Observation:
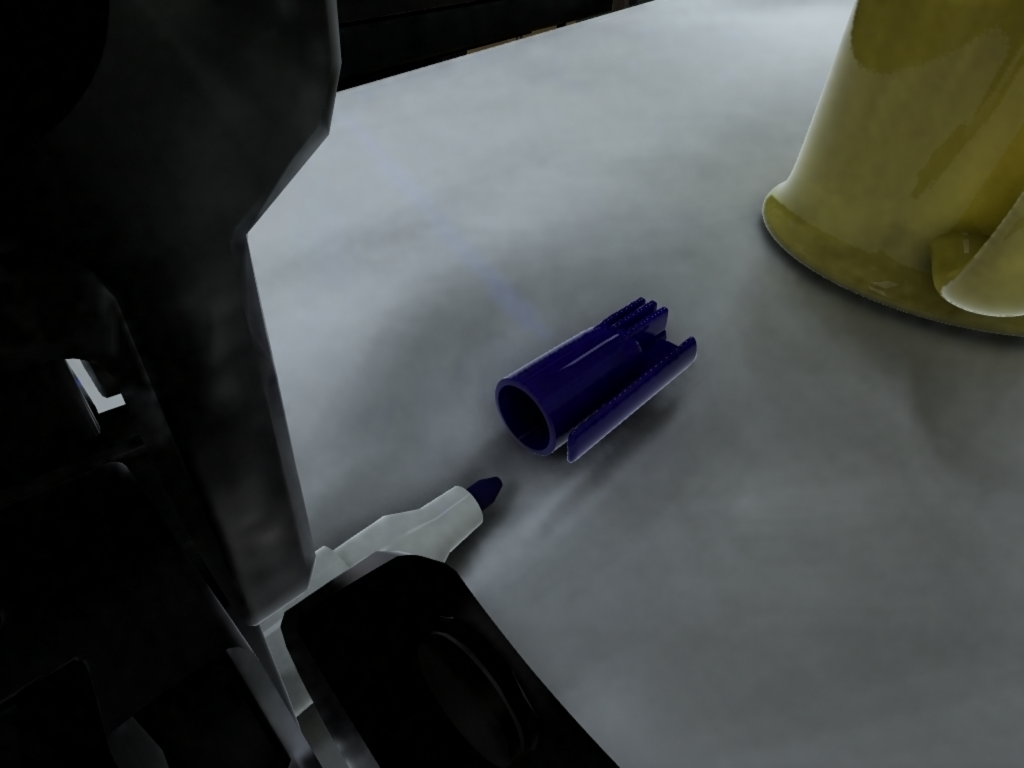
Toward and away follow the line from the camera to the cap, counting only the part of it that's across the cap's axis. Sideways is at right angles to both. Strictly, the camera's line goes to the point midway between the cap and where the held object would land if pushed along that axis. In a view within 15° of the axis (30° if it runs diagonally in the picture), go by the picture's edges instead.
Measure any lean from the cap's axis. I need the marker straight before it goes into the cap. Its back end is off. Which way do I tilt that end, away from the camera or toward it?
Away from the camera.
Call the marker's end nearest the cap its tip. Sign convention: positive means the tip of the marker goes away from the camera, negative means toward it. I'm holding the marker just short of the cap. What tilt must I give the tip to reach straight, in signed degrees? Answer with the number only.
-6.0
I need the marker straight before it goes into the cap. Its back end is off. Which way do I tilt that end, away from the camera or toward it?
Away from the camera.
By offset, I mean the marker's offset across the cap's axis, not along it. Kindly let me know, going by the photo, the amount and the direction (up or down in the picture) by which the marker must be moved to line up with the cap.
Up, 6 mm
